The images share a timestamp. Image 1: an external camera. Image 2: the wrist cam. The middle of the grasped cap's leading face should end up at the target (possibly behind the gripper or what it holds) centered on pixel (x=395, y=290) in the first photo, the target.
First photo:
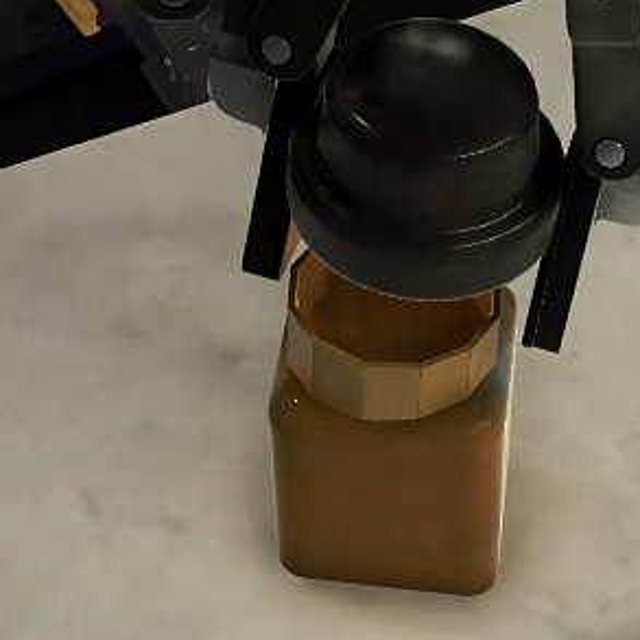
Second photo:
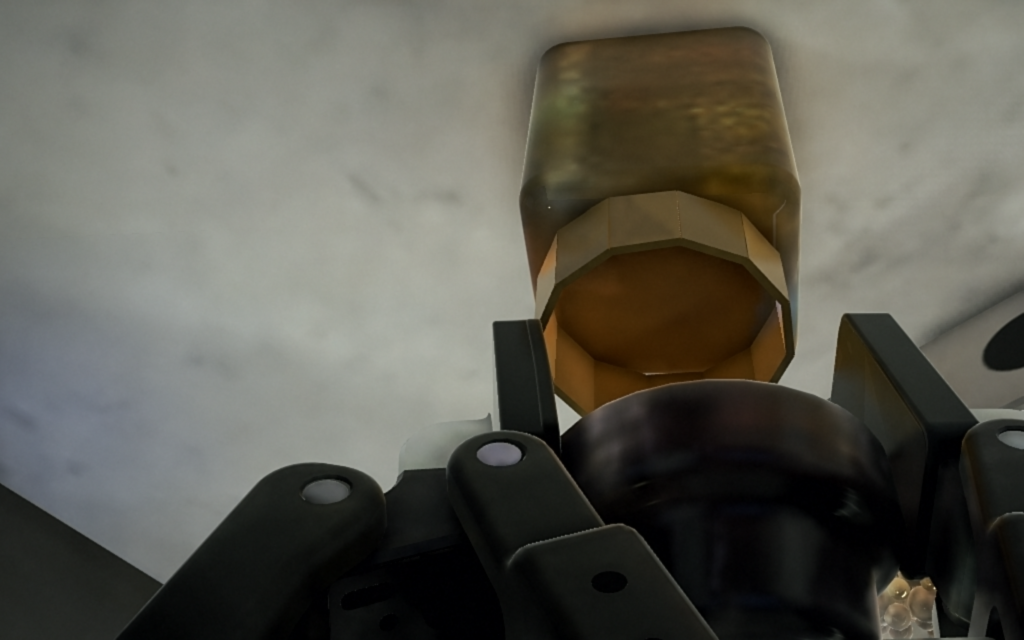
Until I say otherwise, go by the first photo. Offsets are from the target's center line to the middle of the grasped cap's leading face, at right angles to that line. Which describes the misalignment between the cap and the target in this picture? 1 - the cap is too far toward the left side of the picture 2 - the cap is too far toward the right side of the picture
2

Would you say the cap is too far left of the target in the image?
No

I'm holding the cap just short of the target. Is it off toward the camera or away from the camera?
It's off toward the camera.

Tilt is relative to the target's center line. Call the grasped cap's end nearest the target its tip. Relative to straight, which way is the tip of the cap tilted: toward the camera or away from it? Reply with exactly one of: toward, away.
away
